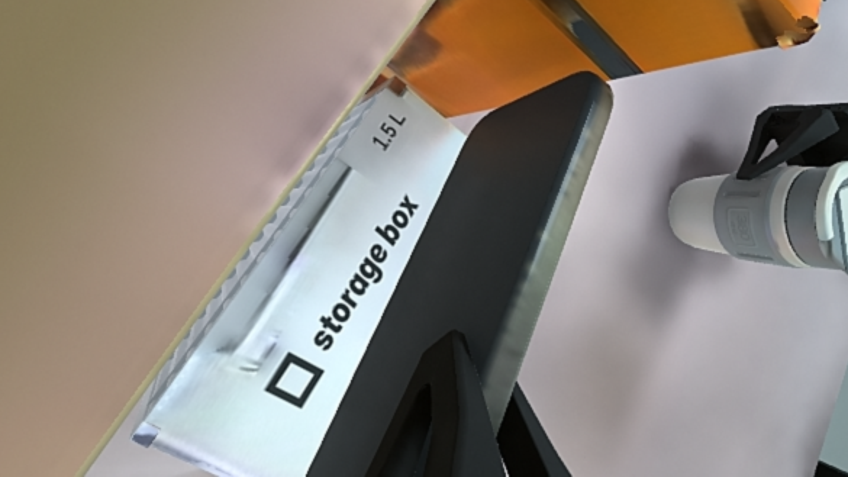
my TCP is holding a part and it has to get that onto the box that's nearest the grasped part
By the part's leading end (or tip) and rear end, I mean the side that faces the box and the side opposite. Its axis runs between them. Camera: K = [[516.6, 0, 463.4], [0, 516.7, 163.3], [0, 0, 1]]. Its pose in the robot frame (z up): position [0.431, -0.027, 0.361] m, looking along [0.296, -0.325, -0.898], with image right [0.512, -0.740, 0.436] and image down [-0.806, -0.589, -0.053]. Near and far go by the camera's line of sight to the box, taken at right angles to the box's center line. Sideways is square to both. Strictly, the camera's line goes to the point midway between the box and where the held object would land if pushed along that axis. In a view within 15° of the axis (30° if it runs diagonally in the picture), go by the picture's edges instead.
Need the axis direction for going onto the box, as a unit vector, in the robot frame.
[0.00, 0.00, -1.00]

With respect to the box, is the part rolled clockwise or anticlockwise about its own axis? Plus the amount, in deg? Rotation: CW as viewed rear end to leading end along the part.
Anticlockwise, 5°

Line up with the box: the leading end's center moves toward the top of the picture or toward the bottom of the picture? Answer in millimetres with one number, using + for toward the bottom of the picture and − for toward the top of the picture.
+2.6

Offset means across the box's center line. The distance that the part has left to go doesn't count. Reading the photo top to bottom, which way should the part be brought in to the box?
Toward the bottom

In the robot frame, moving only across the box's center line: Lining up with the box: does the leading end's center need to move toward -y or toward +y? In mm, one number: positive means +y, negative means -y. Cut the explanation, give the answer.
-9.0

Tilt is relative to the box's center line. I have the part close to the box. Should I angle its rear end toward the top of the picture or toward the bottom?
Bottom

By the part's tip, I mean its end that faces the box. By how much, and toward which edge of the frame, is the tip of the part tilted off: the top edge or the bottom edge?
7° toward the bottom edge

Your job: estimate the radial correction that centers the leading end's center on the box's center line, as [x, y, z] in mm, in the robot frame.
[-2.4, -9.0, 0.0]

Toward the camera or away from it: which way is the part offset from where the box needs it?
Toward

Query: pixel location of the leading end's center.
(399, 303)

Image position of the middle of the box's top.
(358, 285)

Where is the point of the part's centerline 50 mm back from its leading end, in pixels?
(465, 316)

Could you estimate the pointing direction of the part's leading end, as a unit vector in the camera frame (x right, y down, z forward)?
[-0.49, 0.16, 0.86]

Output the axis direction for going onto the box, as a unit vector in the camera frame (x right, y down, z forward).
[-0.44, 0.05, 0.90]

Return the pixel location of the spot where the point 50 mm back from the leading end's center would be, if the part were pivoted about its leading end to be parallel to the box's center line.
(456, 336)

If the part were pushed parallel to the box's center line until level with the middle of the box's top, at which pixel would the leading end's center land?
(346, 272)
